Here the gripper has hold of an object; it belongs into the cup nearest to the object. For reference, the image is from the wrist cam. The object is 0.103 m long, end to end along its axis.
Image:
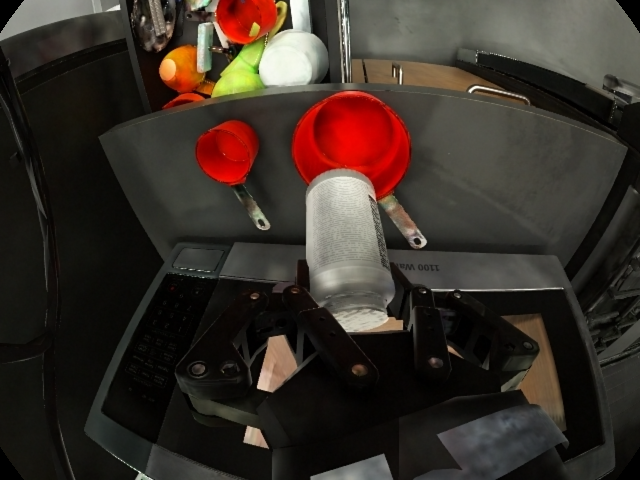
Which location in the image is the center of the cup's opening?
(351,154)

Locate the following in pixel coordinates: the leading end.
(340,192)

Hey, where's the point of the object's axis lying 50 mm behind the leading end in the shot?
(345,245)

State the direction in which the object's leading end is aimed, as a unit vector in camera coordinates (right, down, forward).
[-0.03, -0.81, 0.59]

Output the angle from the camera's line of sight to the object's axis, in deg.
44.1°

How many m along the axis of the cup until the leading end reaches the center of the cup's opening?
0.013 m

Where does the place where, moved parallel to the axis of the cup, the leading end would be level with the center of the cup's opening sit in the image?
(341,183)

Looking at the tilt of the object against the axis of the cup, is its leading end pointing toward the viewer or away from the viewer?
toward

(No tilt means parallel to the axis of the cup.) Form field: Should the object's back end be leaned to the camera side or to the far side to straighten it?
The back end should be leaned 9.7° to the camera side.

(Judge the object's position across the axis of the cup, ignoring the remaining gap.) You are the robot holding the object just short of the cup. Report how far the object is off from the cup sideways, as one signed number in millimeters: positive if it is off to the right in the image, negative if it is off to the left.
-6 mm

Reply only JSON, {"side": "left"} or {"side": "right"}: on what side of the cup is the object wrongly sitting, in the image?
{"side": "left"}

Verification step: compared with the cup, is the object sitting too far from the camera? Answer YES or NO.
YES

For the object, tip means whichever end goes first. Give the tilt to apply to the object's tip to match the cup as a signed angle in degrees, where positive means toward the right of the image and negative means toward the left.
+9.2°

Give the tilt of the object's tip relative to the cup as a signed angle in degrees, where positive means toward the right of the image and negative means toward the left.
-9.2°
